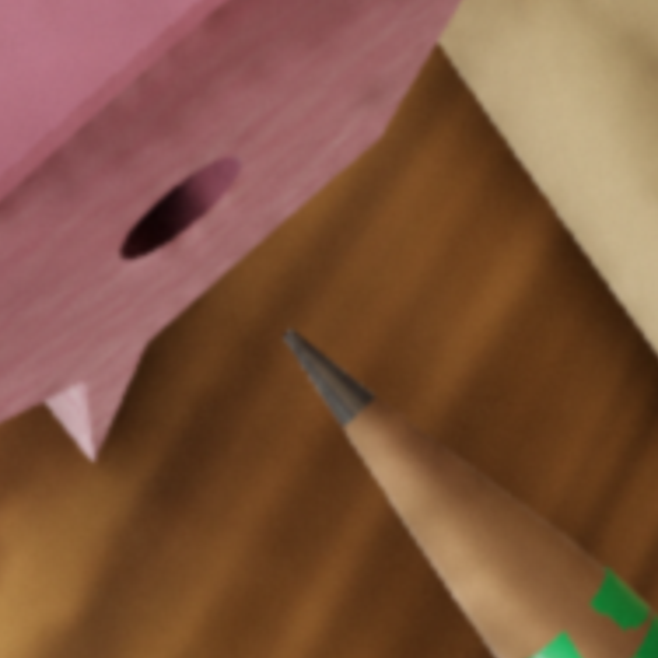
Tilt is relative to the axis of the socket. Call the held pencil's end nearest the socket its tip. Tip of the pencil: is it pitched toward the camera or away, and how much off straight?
Toward, 4°
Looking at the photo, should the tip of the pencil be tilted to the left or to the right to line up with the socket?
To the right.
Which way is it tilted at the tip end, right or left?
left
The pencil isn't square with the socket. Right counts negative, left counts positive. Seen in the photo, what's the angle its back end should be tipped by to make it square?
2°
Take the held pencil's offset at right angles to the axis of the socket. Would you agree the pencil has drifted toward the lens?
No
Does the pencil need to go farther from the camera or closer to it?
Closer to the camera, by 2 mm.
